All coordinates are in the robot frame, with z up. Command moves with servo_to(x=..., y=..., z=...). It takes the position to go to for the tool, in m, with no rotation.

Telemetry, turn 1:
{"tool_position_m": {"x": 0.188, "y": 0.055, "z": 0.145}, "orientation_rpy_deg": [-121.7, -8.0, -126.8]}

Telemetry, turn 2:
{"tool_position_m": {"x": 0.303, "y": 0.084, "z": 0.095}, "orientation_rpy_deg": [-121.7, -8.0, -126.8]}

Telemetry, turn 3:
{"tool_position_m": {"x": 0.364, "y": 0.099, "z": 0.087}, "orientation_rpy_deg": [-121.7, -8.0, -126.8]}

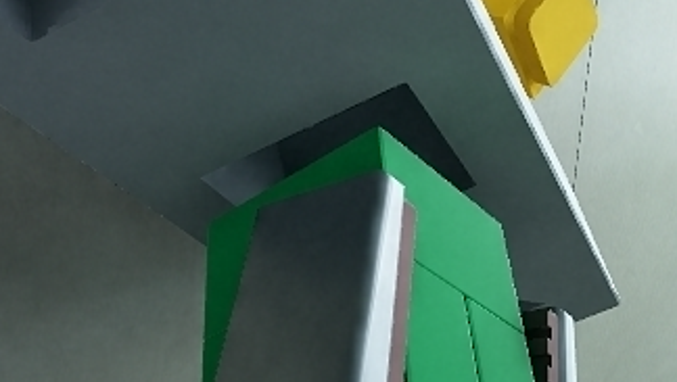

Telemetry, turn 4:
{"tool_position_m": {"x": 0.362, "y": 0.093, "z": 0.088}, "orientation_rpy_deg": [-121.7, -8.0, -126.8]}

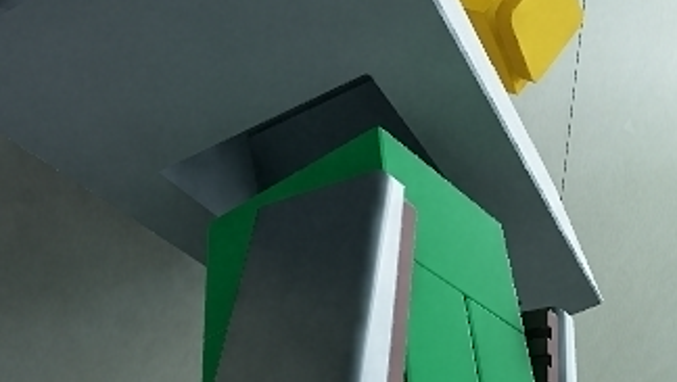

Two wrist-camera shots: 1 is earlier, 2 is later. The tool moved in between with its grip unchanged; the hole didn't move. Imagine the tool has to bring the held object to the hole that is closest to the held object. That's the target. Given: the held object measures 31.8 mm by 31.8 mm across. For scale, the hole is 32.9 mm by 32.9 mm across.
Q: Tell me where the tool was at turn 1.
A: {"x": 0.188, "y": 0.055, "z": 0.145}

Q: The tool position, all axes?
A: {"x": 0.362, "y": 0.093, "z": 0.088}
